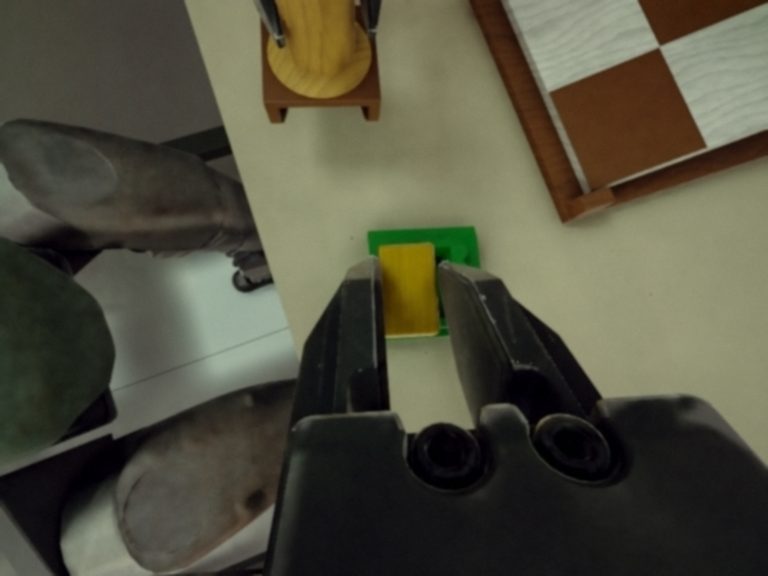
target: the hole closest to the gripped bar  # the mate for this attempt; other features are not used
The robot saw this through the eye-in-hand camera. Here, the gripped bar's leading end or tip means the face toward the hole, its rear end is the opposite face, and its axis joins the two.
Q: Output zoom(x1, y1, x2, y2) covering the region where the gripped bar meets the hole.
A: zoom(300, 230, 500, 430)
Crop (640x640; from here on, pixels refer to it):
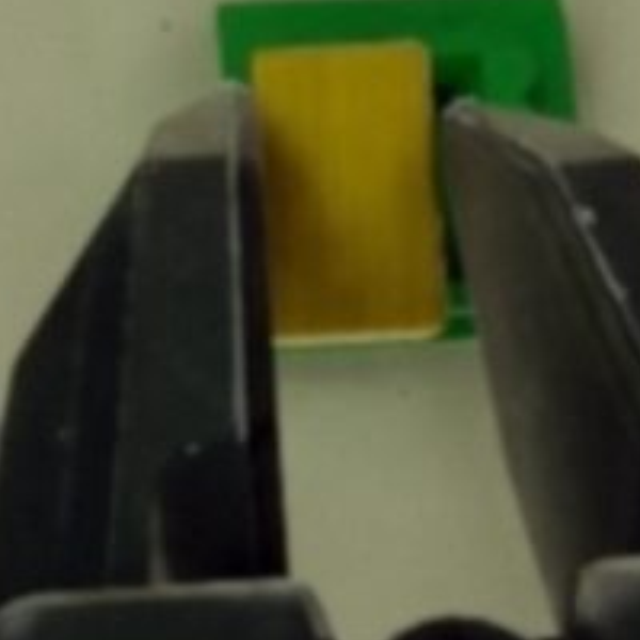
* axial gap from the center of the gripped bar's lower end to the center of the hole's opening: 21.0 mm

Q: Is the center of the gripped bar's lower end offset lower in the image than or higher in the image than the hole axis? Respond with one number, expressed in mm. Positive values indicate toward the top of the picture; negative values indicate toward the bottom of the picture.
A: -8.1

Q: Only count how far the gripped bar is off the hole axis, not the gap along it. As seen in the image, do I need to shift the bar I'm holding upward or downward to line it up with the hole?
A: upward

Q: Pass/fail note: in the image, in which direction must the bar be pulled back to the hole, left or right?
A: Right

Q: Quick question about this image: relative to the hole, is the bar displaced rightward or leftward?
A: It's displaced leftward.

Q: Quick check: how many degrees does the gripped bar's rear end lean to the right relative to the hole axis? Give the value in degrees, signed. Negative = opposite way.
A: -5

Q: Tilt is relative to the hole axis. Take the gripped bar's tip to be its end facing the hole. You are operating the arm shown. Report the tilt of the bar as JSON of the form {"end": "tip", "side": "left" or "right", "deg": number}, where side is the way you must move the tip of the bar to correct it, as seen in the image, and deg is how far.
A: {"end": "tip", "side": "left", "deg": 5}
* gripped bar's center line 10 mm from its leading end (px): (344, 194)
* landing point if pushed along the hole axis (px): (314, 235)
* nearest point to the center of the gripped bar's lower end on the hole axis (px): (462, 132)
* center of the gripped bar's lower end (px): (339, 210)

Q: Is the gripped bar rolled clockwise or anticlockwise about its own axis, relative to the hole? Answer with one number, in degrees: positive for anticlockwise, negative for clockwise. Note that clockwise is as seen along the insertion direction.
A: -1
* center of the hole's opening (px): (420, 168)
